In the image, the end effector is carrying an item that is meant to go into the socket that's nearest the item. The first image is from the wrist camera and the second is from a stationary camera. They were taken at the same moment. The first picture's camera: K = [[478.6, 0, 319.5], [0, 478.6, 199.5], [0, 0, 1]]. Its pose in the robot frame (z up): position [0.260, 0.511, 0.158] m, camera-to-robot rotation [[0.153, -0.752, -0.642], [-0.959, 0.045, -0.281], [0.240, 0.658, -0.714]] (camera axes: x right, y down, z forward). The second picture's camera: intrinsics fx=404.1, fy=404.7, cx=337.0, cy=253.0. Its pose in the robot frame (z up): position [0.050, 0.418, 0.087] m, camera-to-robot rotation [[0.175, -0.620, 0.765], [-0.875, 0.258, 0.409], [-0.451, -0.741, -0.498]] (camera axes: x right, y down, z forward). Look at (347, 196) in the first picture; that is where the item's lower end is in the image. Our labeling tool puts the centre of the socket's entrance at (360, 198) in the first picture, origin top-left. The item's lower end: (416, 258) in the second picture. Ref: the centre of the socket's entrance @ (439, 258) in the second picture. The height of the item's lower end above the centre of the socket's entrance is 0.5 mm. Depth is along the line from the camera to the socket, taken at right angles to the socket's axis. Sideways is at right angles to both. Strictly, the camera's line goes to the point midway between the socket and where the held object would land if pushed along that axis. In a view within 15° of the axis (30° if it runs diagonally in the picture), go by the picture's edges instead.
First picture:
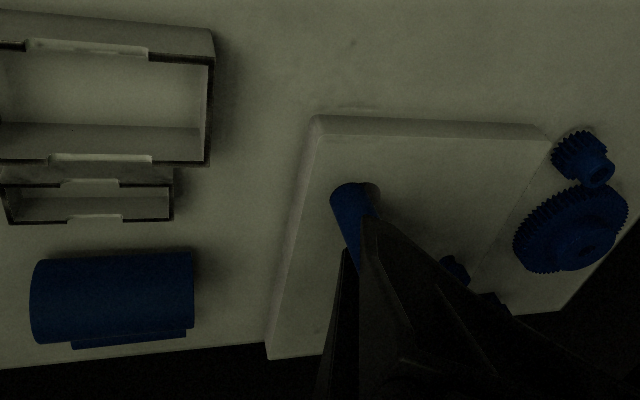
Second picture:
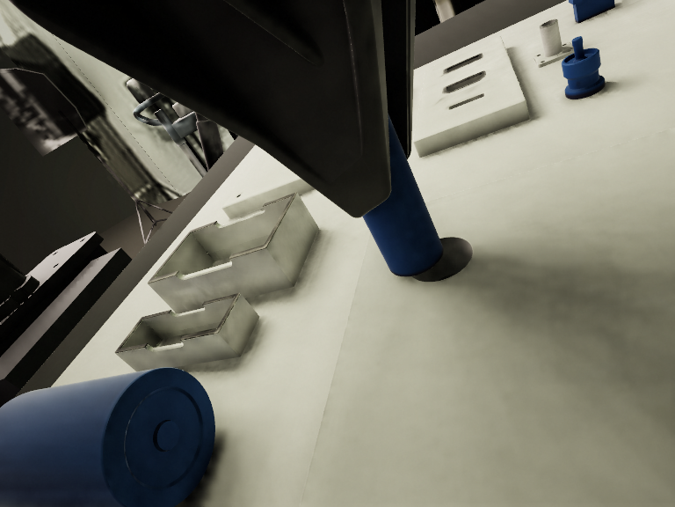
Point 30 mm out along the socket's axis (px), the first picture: (385, 252)
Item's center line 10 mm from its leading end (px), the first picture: (355, 213)
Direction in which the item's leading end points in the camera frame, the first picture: [-0.25, -0.65, 0.72]
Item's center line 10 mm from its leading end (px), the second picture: (402, 229)
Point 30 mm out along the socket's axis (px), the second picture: (396, 161)
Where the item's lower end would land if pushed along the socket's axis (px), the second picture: (416, 259)
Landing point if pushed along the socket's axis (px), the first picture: (347, 195)
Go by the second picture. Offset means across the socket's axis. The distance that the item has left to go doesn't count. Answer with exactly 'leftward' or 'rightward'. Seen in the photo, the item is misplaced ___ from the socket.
leftward
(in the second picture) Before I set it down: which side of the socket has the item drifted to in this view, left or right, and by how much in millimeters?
Left, 5.6 millimeters
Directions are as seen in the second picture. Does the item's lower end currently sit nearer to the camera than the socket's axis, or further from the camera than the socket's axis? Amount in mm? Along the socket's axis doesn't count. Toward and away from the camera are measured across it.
3.6 mm further
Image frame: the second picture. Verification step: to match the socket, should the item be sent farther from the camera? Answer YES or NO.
NO
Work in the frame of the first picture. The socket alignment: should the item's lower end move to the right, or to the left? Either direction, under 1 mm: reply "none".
Right
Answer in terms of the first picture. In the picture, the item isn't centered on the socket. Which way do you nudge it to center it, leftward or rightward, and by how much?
Rightward, 4.6 mm
